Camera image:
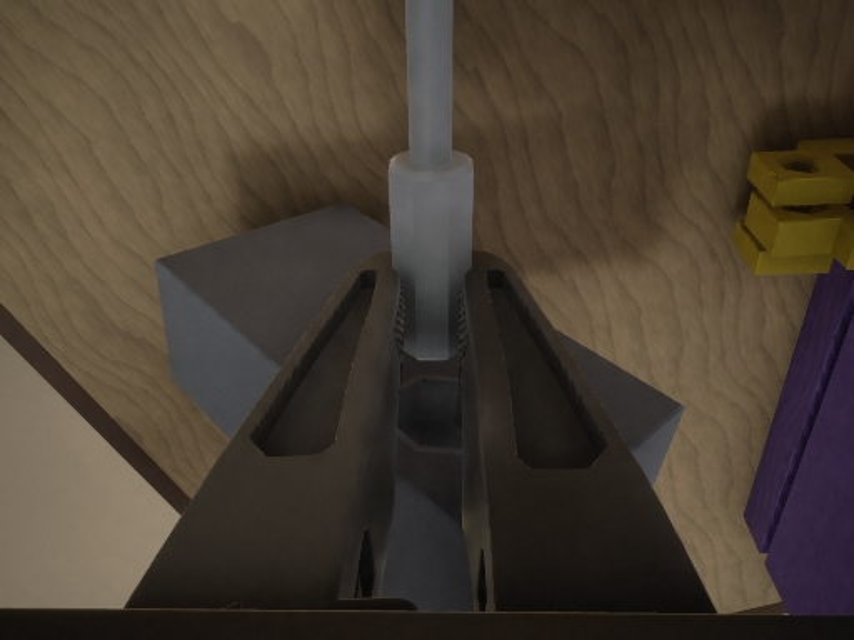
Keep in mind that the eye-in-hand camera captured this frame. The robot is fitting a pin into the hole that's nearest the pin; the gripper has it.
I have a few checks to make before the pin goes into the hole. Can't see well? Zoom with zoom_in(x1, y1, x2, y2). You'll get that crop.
zoom_in(170, 90, 590, 510)
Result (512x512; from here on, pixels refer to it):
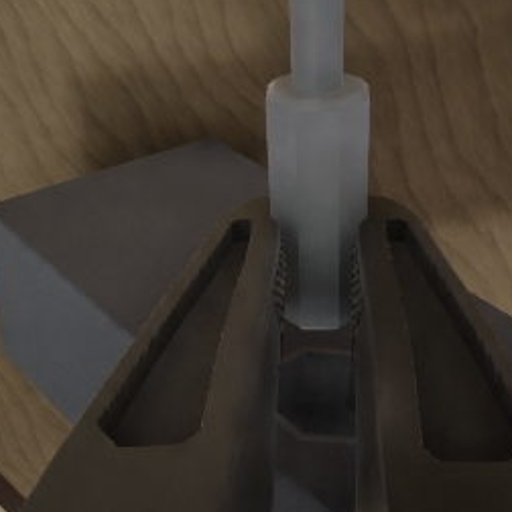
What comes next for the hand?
Tilt the pin's rear end 6° right, pivoting on its leading end. Move the pin 2.8 mm right and 4.9 mm towards the camera. Then guide it straight in.
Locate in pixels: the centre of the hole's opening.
[329, 392]
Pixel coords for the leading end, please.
[320, 307]
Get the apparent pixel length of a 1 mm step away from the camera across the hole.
4.9
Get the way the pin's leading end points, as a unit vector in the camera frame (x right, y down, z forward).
[0.01, 0.84, 0.54]
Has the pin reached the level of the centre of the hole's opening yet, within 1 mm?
No
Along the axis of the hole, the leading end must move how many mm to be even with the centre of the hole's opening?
10.6 mm
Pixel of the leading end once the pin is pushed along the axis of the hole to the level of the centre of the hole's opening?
[313, 366]
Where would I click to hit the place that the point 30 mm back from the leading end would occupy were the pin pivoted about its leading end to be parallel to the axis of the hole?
[345, 103]
